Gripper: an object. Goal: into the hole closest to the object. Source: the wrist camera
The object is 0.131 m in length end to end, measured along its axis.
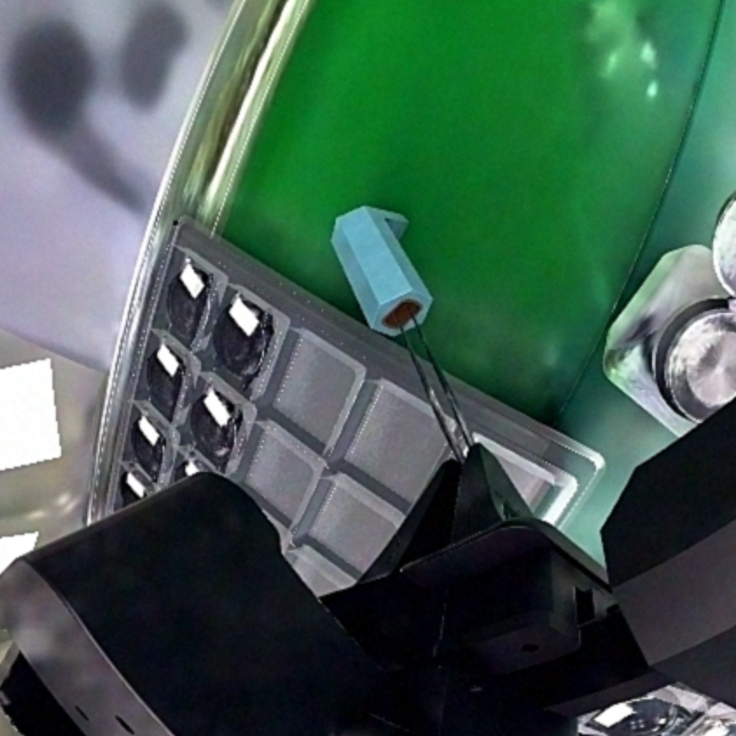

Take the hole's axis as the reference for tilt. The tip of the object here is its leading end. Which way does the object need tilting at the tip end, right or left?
Left

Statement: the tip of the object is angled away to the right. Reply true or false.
true

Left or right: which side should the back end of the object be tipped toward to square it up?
Right

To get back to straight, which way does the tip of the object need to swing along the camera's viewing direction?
Away from the camera

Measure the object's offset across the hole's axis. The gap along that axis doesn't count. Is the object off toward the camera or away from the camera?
toward the camera

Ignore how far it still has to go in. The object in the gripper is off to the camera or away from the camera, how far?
To the camera, 4.1 mm.

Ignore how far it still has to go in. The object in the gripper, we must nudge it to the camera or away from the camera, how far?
Away from the camera, 4.1 mm.
